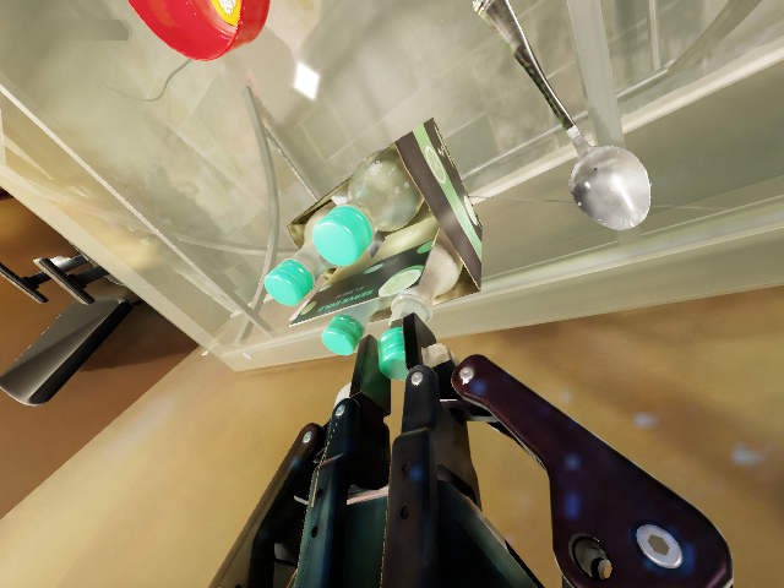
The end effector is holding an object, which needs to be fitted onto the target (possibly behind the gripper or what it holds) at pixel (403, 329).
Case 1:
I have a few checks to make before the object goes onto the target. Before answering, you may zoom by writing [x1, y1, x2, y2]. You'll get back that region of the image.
[340, 290, 470, 420]
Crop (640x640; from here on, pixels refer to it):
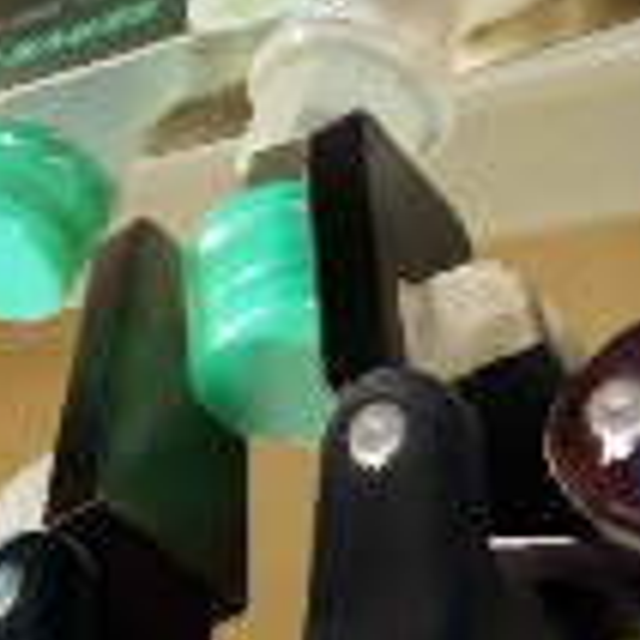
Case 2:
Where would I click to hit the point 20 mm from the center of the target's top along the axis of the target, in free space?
(257, 331)
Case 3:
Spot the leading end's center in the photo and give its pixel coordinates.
(294, 253)
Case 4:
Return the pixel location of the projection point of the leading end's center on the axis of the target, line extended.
(294, 239)
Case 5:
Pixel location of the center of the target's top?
(312, 194)
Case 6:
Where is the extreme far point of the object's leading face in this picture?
(271, 322)
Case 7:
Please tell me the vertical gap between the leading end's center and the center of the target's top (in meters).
0.0069 m
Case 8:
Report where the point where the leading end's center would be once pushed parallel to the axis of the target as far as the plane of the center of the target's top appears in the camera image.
(311, 209)
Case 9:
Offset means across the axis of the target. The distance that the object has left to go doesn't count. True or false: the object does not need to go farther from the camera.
True
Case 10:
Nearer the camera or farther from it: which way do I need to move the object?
Nearer the camera.
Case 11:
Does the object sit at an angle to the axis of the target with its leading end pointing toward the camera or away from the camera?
away
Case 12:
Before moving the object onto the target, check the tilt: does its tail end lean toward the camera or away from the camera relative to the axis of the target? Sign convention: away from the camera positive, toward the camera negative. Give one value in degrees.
-6
